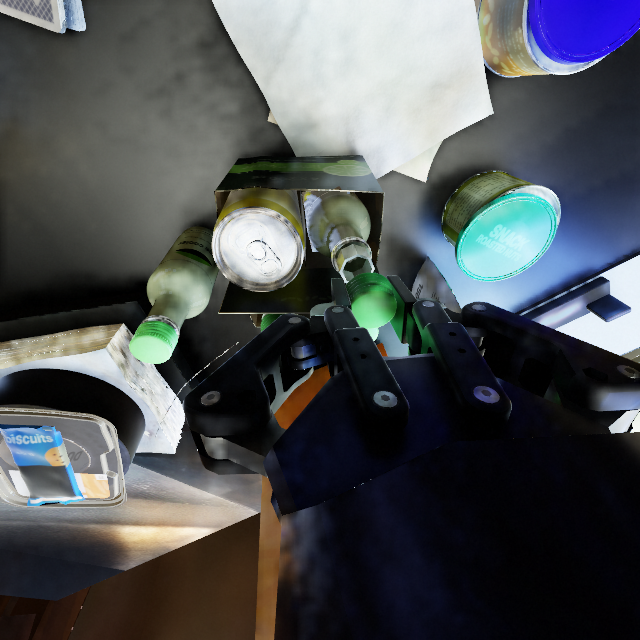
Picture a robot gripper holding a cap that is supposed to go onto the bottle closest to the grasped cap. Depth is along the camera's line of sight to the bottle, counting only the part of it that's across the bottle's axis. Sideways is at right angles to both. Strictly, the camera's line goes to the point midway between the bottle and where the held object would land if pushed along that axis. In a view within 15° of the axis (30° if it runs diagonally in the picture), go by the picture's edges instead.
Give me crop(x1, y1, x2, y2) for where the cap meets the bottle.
crop(310, 210, 420, 320)
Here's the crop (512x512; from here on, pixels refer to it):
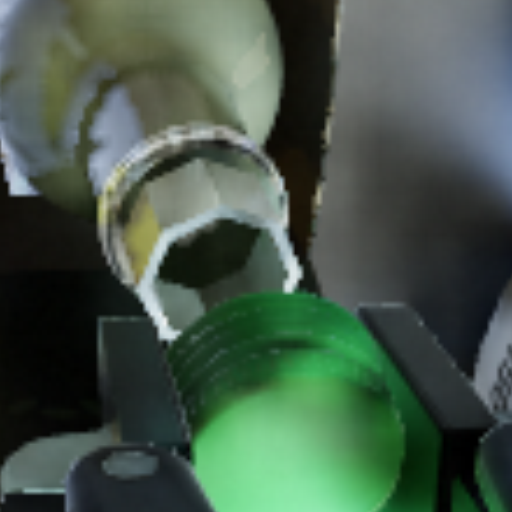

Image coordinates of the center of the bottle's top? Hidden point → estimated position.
[219, 282]

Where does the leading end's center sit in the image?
[262, 378]

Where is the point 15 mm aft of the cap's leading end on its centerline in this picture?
[286, 460]

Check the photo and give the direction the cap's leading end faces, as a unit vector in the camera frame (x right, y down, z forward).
[-0.05, -0.66, 0.75]

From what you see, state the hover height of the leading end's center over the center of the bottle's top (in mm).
19 mm

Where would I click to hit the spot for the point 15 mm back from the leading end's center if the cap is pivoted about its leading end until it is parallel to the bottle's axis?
[294, 452]

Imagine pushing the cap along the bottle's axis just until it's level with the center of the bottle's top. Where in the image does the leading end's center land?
[228, 297]

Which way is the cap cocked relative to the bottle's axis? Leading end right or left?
right

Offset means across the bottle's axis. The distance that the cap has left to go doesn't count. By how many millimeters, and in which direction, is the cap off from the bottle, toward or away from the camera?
2 mm away from the camera

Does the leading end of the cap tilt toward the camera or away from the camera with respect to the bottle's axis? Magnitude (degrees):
toward, 3 degrees

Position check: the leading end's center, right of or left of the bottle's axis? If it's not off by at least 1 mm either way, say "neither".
neither
